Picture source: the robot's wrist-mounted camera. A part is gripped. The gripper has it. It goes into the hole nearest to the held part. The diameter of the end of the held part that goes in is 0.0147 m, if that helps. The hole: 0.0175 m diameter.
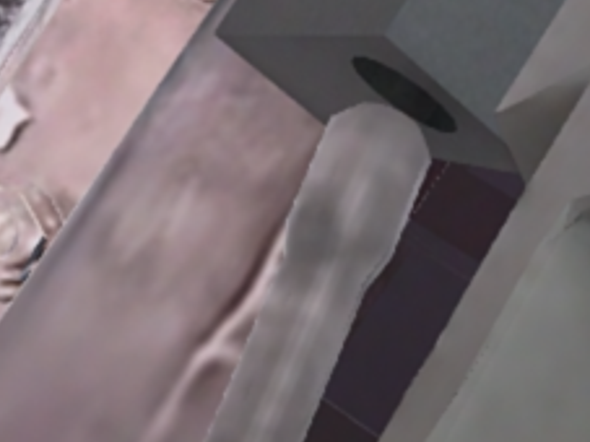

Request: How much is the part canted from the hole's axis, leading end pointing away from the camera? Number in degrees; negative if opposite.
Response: 14
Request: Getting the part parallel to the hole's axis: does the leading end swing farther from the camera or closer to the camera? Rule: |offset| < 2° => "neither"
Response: closer
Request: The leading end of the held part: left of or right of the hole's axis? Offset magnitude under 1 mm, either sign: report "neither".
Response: neither
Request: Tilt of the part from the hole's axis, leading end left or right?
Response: left
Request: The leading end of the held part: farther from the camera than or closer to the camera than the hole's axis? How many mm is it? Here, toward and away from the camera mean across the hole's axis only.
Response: closer, 4.1 mm
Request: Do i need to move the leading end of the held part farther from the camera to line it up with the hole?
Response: yes
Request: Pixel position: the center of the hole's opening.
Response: (404, 95)
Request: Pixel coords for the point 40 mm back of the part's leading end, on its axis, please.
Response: (276, 387)
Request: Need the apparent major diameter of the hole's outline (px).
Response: 127 px
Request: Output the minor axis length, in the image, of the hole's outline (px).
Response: 31 px
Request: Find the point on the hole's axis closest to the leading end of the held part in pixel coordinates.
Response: (382, 127)
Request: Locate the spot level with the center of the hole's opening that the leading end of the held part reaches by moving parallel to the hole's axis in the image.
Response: (409, 90)
